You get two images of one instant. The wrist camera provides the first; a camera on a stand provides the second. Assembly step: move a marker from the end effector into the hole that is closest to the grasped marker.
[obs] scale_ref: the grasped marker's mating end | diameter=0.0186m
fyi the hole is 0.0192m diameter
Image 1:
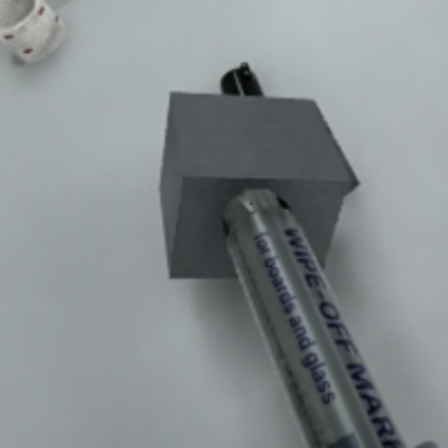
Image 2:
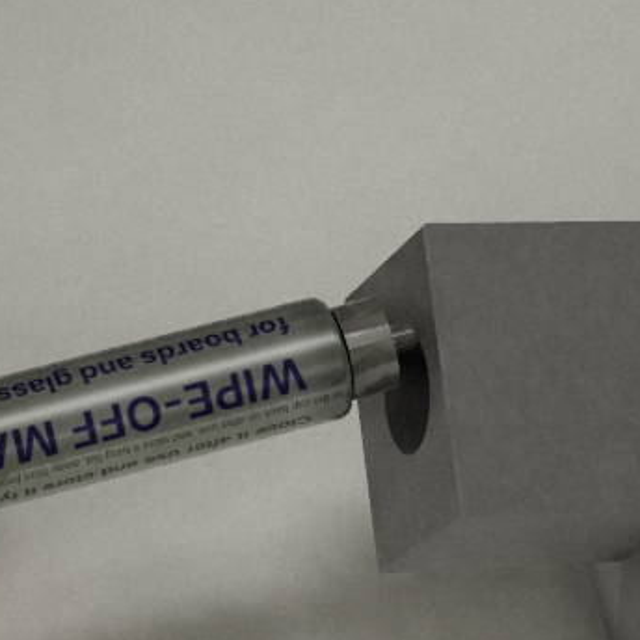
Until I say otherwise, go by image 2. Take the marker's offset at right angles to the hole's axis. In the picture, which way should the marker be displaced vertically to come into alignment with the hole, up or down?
Down
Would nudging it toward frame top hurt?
Yes
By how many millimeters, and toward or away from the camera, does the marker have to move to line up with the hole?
9.5 mm away from the camera.
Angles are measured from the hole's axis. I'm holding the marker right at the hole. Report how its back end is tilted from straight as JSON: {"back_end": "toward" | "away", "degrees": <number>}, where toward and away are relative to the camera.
{"back_end": "away", "degrees": 5}
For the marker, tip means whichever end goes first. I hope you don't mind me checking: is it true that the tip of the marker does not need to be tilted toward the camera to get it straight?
Yes
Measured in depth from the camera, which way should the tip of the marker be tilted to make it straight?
Away from the camera
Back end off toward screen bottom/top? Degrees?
Toward screen bottom, 13°
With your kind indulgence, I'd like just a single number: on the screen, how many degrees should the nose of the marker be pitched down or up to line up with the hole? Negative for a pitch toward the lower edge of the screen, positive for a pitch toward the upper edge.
-13°
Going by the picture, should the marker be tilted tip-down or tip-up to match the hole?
tip-down
